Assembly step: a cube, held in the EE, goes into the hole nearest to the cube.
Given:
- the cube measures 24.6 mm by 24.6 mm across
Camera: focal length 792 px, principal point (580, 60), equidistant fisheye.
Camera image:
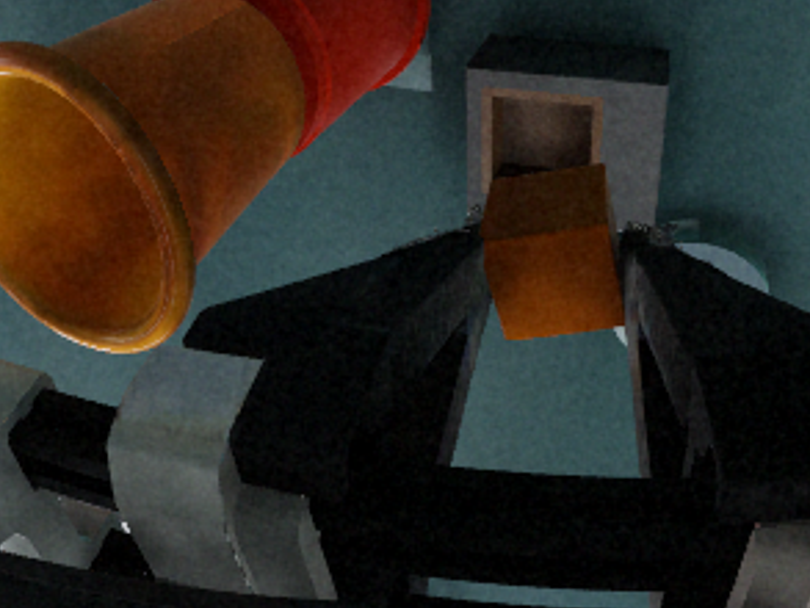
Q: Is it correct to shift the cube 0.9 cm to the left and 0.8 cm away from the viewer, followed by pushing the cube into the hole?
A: No. Swing the cube's back end 6 degrees to the left, pivoting on its leading end. Roll it 13 degrees clockwise, as seen from its back end. Then make that move, and slide it straight in.
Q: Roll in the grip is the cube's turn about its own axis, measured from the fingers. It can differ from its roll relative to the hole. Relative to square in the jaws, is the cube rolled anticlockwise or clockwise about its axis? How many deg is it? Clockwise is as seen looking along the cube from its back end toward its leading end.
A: Anticlockwise, 13 degrees
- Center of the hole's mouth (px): (540, 147)
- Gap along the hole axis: 4.6 cm
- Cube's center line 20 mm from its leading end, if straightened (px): (543, 271)
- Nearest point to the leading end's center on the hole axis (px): (507, 236)
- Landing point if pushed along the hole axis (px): (581, 131)
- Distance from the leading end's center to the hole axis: 1.2 cm
